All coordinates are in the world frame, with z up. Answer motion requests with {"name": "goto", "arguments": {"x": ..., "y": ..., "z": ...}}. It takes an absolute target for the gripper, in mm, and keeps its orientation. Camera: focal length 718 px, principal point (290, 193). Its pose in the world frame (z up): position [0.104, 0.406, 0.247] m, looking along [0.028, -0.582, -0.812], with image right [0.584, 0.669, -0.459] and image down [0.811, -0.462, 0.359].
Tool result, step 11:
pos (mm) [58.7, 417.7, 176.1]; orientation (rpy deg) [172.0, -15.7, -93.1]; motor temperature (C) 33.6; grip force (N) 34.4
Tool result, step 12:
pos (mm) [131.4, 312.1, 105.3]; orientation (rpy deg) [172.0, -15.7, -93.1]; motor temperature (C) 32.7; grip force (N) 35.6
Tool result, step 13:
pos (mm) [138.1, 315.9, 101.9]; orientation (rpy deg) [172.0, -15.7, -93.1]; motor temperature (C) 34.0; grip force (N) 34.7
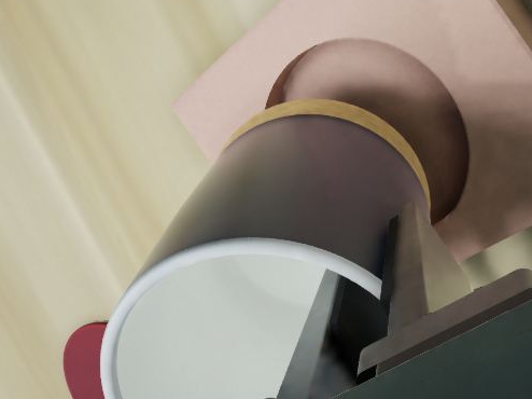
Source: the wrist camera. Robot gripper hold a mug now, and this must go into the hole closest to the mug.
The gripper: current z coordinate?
101.9 mm
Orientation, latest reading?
[172.0, -15.7, -93.1]
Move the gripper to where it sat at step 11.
{"name": "goto", "arguments": {"x": 58.7, "y": 417.7, "z": 176.1}}
